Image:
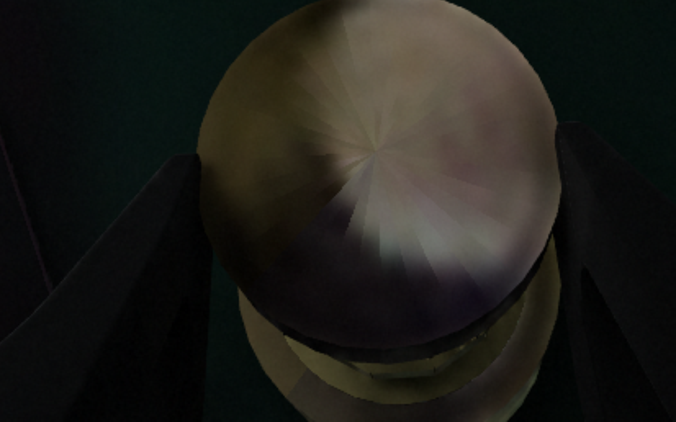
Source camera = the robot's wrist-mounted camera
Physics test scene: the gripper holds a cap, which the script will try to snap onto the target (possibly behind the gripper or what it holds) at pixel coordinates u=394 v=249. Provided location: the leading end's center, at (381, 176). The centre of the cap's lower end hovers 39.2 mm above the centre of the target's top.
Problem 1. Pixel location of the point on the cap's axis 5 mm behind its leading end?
(378, 162)

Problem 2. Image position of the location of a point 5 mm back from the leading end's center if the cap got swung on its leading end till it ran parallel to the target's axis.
(378, 162)

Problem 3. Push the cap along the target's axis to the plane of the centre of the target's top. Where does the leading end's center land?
(399, 264)

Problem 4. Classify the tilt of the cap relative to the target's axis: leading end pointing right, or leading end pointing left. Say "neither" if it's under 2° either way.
neither

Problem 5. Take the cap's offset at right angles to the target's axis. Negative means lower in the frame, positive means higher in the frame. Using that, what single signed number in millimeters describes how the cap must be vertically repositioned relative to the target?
+2.1 mm

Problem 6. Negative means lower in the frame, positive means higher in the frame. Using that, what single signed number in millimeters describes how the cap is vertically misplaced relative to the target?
-2.1 mm

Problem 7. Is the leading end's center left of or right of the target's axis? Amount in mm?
0.8 mm right

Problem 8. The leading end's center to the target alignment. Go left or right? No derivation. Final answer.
left

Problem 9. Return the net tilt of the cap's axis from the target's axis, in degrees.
0
